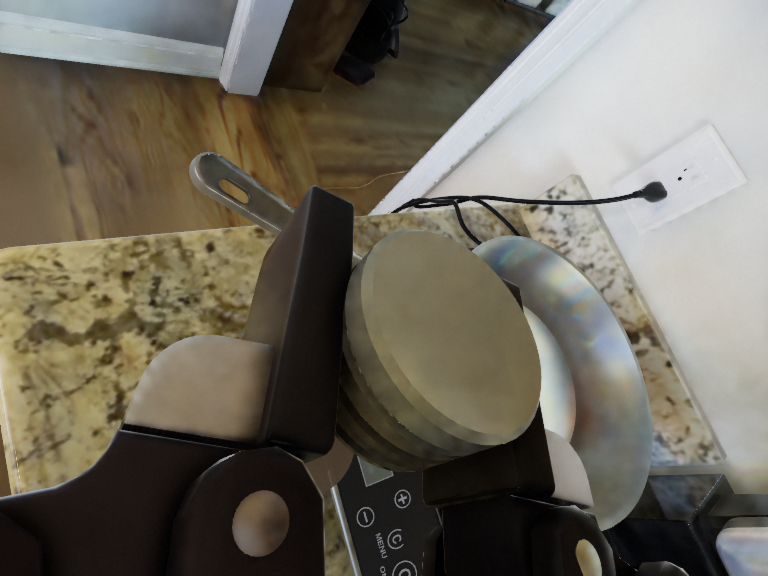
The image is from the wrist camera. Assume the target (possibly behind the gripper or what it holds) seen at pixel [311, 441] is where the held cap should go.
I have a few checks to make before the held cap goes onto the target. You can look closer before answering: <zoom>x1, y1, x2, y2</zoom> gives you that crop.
<zoom>130, 206, 500, 576</zoom>
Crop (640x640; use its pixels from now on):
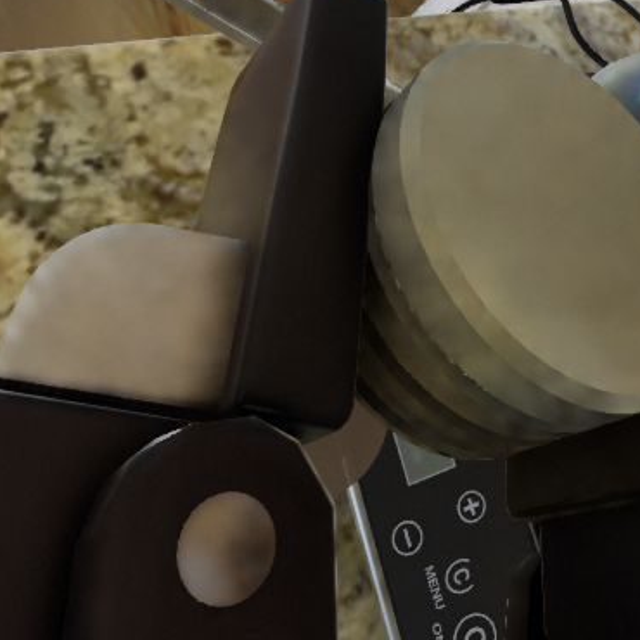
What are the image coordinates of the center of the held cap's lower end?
(452, 280)
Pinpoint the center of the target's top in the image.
(313, 406)
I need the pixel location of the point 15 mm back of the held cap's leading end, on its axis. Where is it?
(562, 210)
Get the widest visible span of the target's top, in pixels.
182 px
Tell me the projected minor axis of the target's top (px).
160 px
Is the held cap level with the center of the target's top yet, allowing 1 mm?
no
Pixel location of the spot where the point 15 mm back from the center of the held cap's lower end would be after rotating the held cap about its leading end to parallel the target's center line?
(556, 236)
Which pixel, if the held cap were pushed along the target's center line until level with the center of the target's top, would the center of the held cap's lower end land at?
(273, 354)
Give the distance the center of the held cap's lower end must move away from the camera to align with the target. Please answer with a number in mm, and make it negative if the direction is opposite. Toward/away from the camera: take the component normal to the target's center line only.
4.1
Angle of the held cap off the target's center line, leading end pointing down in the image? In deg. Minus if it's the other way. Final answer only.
7.3
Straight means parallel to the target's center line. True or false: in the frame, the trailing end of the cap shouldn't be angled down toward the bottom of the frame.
False
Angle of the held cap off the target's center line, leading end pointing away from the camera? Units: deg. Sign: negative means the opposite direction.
-6.7
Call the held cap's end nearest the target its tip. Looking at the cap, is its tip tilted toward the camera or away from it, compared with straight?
toward
